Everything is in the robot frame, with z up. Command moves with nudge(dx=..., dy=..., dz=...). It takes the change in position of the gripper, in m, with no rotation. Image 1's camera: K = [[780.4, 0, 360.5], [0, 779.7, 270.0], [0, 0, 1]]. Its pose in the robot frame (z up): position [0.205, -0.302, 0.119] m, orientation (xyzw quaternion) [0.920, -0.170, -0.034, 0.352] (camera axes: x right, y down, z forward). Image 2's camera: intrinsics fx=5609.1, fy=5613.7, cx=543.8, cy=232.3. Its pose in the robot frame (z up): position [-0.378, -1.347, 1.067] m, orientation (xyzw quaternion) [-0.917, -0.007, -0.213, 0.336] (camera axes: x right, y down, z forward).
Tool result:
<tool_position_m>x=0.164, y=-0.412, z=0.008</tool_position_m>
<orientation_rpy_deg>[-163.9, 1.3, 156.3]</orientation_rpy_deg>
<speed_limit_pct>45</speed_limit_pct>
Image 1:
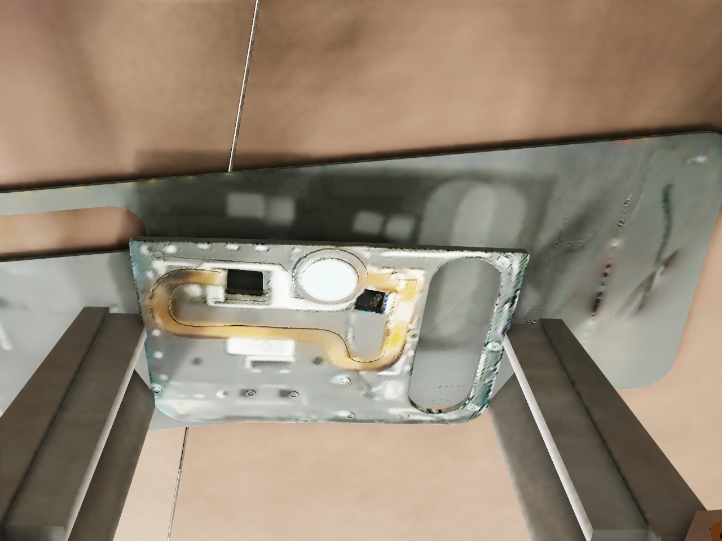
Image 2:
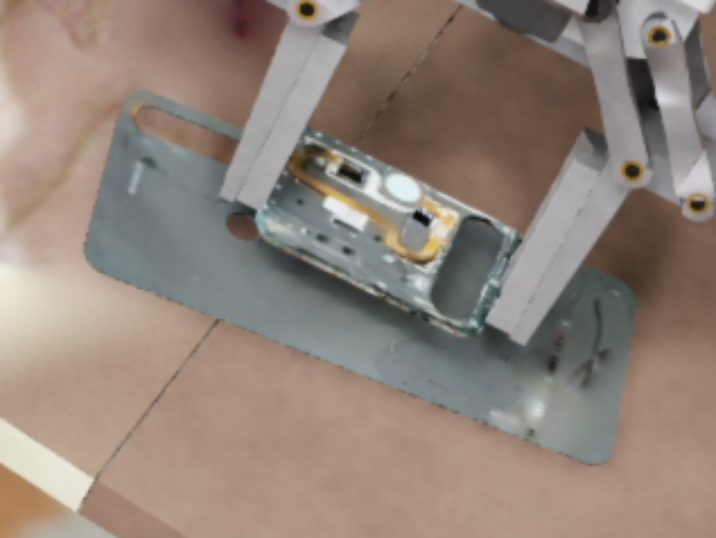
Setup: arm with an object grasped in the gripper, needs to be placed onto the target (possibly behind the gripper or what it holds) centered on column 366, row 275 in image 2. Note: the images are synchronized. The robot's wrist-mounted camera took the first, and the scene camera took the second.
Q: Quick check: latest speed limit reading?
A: 45%
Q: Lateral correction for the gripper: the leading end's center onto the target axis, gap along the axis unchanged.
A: nudge(dx=-0.001, dy=-0.004, dz=0.000)
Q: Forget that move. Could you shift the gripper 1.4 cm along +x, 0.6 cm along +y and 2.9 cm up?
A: nudge(dx=0.014, dy=0.006, dz=0.029)
